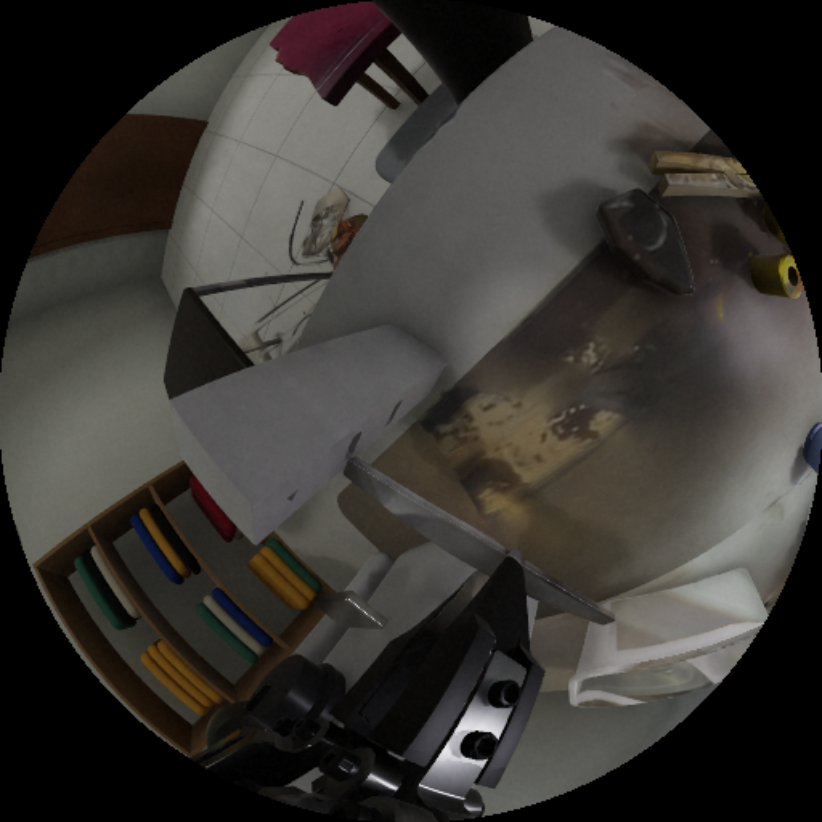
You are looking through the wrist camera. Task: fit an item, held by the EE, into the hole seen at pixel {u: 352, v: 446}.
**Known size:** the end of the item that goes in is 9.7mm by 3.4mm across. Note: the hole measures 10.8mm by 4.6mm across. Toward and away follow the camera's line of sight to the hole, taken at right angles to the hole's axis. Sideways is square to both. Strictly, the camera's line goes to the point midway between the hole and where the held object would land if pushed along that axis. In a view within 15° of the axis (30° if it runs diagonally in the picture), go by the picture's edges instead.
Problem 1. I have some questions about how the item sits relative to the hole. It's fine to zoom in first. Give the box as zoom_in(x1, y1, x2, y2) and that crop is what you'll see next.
zoom_in(270, 390, 440, 560)
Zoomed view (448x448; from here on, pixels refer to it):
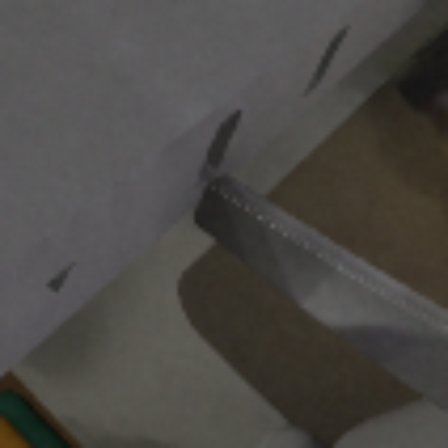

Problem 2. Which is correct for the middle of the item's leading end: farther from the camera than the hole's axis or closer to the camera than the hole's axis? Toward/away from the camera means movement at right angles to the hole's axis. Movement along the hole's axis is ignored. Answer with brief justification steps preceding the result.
Leading end at (205, 195), hole at (218, 149)
Gap along the axis ≈ 0.0 mm
Pushed straight in, it lands at (205, 195)
Its miss has a component of 18.7 px farther from the camera
Scale that way ≈ 2.16 px/mm
Offset = 18.7 / 2.16 = 8.7 mm
Answer: Farther

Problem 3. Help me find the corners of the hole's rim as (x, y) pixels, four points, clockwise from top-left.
(219, 124), (246, 103), (216, 171), (191, 192)

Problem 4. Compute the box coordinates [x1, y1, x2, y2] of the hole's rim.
[191, 103, 246, 192]

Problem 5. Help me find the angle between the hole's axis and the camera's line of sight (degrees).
76°

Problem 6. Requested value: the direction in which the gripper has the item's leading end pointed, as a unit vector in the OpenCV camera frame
[-0.82, -0.53, 0.21]
